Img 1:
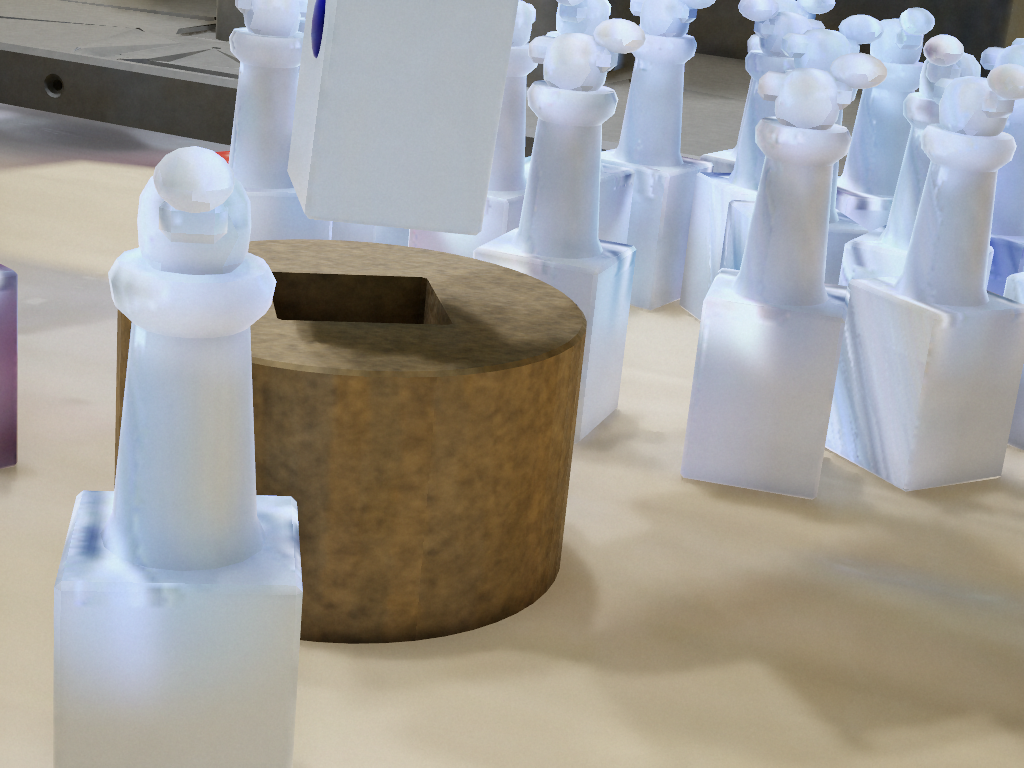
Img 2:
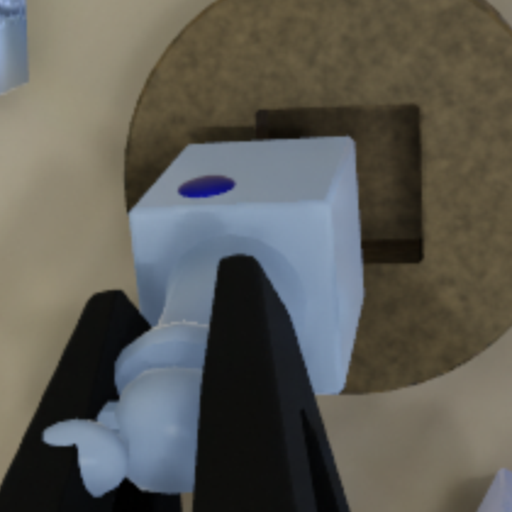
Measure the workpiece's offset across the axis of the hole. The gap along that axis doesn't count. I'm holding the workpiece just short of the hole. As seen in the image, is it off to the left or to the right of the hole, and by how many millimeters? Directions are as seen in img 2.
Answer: To the left, 8 mm
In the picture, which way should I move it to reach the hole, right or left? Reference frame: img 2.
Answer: right
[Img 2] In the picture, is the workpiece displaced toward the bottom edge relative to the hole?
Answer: Yes
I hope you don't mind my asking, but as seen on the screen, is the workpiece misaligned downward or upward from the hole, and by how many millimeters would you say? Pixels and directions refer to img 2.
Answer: Downward, 2 mm
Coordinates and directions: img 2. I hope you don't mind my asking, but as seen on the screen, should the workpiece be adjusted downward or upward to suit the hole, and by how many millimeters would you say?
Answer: Upward, 2 mm
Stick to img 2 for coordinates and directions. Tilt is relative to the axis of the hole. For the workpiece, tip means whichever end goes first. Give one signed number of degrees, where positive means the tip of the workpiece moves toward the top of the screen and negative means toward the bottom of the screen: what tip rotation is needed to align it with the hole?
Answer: -4
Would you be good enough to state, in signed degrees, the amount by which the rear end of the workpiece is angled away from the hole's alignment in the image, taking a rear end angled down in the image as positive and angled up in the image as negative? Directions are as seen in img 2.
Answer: +4°
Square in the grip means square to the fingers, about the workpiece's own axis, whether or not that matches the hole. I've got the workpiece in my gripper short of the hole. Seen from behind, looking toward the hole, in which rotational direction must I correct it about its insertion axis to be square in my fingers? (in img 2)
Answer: Counter-clockwise
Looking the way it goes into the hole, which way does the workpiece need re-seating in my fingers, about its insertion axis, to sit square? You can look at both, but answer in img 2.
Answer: Counterclockwise
